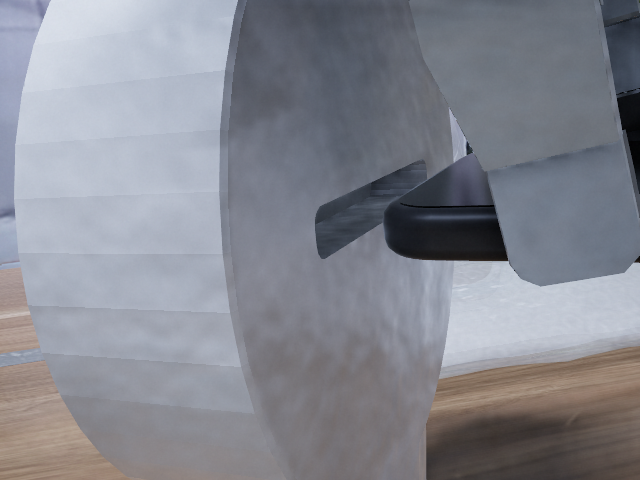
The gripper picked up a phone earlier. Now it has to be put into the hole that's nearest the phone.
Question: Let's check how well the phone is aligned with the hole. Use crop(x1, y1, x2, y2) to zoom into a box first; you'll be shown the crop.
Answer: crop(230, 30, 540, 340)
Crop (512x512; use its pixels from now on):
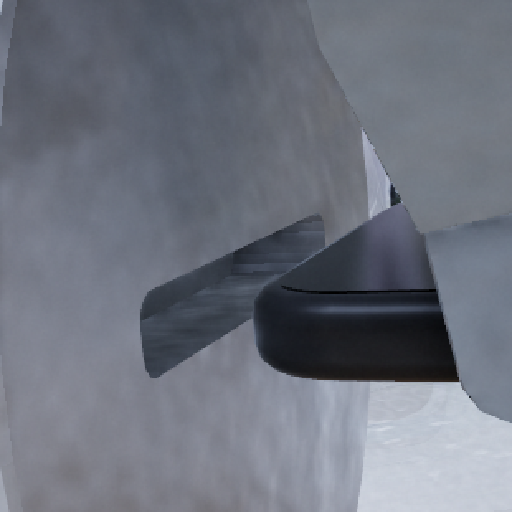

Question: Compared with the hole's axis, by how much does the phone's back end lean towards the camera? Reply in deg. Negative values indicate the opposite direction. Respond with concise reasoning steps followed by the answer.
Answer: If it were straight, the phone would be seen about 74° from end-on
It's seen about 73° from end-on
Its back end leans 74 - 73 = 1° nearer to the camera, so its leading end points further from the camera
Answer: 1

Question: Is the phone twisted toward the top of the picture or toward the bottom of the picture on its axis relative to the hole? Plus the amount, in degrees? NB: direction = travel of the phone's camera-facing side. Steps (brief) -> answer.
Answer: Across its leading end, its midline runs from [322, 242] to [327, 304]
Matched to the hole, that would run from [323, 241] to [327, 304]
So it's rolled about 2° toward the bottom of the picture
Answer: 2° down

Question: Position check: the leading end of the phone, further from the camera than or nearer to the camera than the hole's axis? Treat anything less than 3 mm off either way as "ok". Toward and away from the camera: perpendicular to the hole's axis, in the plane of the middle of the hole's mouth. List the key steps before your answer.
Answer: Leading end at [325, 273], hole at [251, 280]
Gap along the axis ≈ 12.4 mm
Pushed straight in, it lands at [236, 276]
Its miss has a component of 14.6 px nearer to the camera
Scale that way ≈ 2.44 px/mm
Offset = 14.6 / 2.44 = 6.0 mm
Answer: Nearer

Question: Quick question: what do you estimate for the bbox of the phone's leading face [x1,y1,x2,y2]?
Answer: [240, 205, 385, 366]

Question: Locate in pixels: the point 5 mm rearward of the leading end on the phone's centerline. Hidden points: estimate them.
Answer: [362, 272]

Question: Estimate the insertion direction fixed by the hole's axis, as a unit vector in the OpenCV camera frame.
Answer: [-0.91, 0.01, 0.41]

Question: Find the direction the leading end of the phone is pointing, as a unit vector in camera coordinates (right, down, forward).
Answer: [-0.91, 0.00, 0.43]
